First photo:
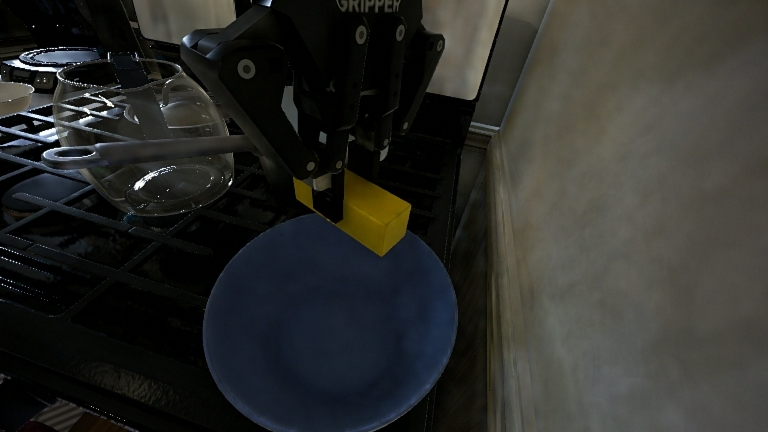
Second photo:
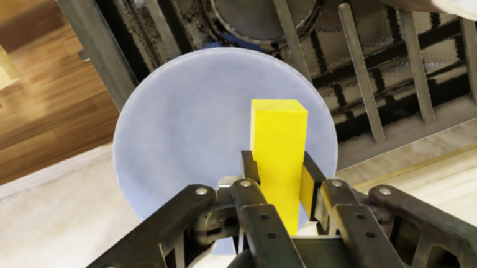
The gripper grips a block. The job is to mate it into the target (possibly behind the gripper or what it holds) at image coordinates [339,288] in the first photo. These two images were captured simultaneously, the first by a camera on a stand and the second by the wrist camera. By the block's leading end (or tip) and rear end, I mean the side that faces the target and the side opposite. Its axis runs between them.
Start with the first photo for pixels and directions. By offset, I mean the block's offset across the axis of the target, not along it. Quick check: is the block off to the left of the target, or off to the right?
It's off to the right.
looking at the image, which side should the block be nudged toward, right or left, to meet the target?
left
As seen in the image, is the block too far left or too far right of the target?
Too far right
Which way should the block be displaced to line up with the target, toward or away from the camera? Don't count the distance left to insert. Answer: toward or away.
toward
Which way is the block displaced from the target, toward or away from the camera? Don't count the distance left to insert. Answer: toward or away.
away
